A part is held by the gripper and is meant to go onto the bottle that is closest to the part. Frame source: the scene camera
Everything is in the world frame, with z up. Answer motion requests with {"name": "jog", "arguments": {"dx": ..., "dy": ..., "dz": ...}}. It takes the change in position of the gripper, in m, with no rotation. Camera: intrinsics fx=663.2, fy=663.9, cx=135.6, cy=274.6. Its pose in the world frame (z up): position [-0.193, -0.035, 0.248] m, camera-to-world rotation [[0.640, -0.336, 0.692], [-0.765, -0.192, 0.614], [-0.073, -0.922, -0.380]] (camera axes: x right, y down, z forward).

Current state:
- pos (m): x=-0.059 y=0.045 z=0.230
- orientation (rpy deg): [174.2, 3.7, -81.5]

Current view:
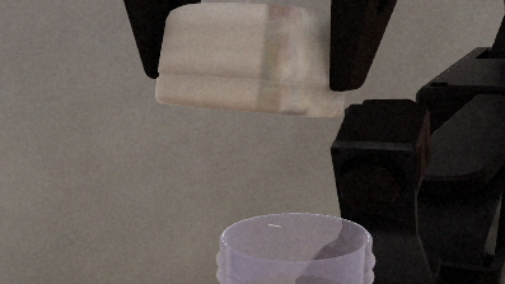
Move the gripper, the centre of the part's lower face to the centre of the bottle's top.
{"name": "jog", "arguments": {"dx": 0.002, "dy": -0.011, "dz": -0.029}}

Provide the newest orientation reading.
[174.2, 3.7, -81.5]

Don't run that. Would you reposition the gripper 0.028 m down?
{"name": "jog", "arguments": {"dx": 0.000, "dy": 0.000, "dz": -0.028}}
